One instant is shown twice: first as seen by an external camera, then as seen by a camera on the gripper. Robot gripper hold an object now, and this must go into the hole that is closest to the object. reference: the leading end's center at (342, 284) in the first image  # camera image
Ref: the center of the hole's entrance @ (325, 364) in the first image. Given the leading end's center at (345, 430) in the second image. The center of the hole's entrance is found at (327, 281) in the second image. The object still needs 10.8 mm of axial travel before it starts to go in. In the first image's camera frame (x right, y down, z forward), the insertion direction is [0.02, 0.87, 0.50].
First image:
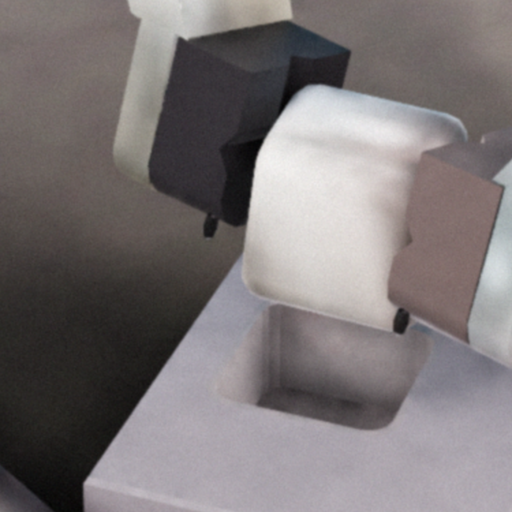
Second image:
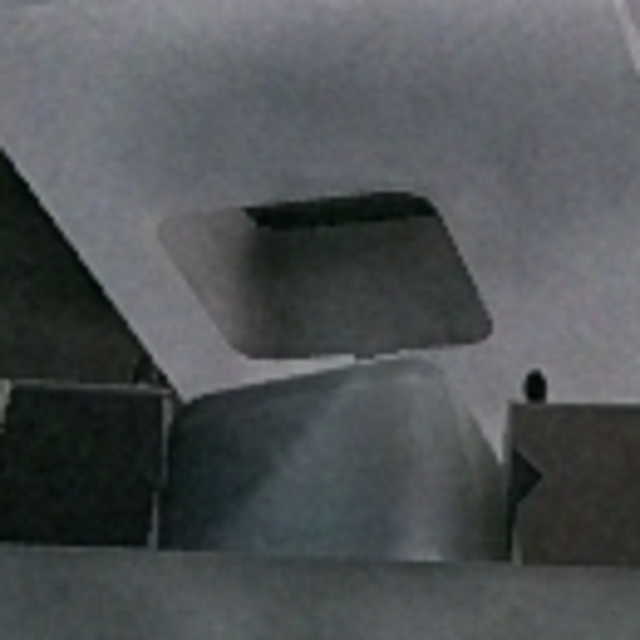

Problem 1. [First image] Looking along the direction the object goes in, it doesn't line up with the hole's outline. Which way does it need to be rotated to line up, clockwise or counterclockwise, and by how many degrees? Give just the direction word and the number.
clockwise 4
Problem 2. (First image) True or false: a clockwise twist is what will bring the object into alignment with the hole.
True
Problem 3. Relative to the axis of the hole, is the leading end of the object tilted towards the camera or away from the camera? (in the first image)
towards
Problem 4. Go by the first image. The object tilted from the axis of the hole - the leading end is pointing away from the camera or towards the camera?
towards
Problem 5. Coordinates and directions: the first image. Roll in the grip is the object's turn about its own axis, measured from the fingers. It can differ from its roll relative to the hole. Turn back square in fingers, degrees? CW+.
+22°
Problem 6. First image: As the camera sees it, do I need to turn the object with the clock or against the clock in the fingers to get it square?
with
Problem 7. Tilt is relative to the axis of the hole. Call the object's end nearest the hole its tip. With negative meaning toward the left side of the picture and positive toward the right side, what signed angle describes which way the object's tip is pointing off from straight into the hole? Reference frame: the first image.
-6°
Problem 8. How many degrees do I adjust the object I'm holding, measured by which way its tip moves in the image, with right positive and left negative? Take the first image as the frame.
6°
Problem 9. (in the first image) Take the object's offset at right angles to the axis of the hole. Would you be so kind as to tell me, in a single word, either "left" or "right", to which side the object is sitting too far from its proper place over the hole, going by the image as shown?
right
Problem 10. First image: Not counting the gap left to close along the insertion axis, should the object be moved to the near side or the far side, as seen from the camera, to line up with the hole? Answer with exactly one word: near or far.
far
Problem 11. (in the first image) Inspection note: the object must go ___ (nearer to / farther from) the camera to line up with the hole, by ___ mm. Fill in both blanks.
Farther from, 1.4 mm
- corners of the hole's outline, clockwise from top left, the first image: (270, 298), (440, 334), (384, 435), (207, 395)
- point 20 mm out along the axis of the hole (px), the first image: (329, 199)
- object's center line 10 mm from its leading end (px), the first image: (356, 198)
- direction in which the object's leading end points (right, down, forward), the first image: [-0.09, 0.88, 0.46]
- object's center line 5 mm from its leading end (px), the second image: (343, 497)
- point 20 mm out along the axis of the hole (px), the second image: (298, 556)
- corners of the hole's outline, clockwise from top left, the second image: (143, 217), (427, 187), (503, 342), (241, 364)
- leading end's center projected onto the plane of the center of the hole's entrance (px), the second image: (359, 286)
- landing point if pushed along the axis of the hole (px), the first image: (340, 373)
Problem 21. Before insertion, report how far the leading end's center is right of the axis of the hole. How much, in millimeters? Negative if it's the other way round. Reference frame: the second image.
2.1
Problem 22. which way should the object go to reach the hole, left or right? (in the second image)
left
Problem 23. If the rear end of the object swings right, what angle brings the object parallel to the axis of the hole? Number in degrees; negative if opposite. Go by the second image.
-3
